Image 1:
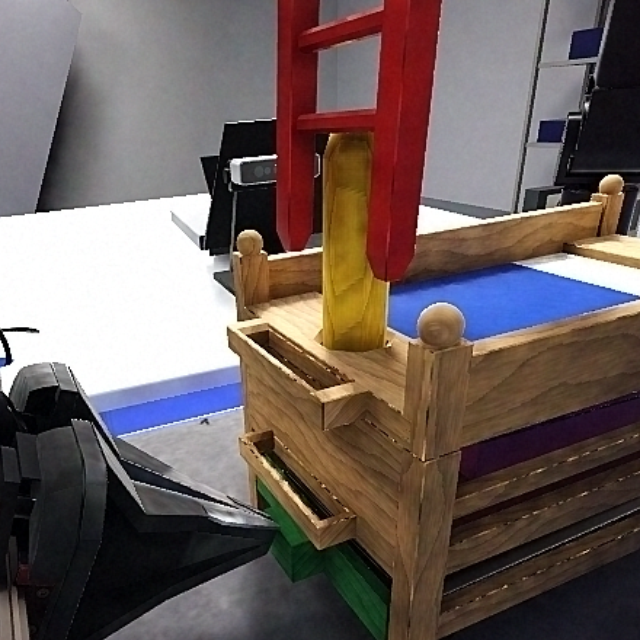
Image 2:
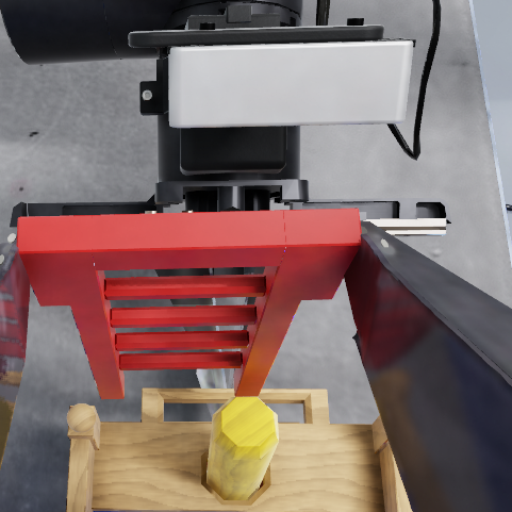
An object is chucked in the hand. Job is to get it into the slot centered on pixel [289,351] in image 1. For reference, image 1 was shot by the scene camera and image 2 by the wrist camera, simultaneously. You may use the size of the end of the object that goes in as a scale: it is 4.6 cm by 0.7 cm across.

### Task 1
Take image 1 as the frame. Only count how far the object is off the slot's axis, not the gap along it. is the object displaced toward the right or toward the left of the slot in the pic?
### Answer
toward the right
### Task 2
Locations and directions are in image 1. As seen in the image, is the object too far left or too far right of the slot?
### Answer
Too far right
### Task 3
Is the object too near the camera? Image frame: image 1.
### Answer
Yes
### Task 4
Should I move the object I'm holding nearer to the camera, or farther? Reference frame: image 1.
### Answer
I should move it farther.
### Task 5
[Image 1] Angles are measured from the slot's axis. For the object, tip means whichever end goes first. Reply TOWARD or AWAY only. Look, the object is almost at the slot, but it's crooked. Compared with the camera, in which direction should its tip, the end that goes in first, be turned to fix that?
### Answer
AWAY
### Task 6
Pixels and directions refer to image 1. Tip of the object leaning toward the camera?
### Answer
Yes
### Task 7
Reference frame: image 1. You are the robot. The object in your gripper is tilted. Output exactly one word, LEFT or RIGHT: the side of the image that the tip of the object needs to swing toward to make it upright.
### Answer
RIGHT
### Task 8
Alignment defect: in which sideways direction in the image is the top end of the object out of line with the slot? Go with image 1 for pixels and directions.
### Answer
Right
